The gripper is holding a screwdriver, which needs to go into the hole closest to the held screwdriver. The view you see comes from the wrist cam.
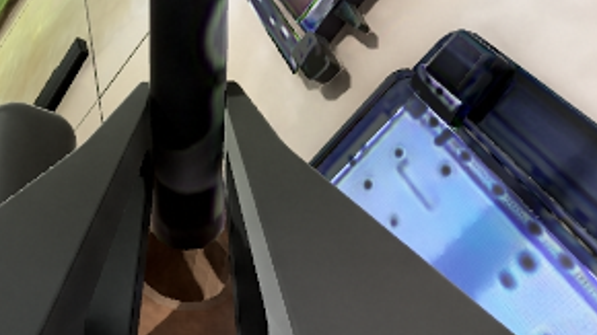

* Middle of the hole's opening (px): x=183, y=260
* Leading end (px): x=187, y=221
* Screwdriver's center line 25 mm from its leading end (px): x=187, y=141
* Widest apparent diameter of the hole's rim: 97 px
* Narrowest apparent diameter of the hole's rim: 74 px
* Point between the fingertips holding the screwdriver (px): x=189, y=102
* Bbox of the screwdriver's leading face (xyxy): [150, 193, 224, 253]
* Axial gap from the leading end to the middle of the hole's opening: 8 mm
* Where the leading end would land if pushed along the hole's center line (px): x=182, y=248
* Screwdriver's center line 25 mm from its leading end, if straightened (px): x=205, y=133
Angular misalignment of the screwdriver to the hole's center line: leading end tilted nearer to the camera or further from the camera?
Further
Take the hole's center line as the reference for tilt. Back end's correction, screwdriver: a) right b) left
a
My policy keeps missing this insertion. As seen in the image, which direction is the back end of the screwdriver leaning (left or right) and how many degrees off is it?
Left, 8.1 degrees
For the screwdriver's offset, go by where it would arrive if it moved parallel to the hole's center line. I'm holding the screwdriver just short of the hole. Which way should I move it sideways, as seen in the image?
Right.
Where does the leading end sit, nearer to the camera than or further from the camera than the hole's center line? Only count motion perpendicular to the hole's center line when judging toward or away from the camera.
Further
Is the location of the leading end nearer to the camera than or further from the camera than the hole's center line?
Further
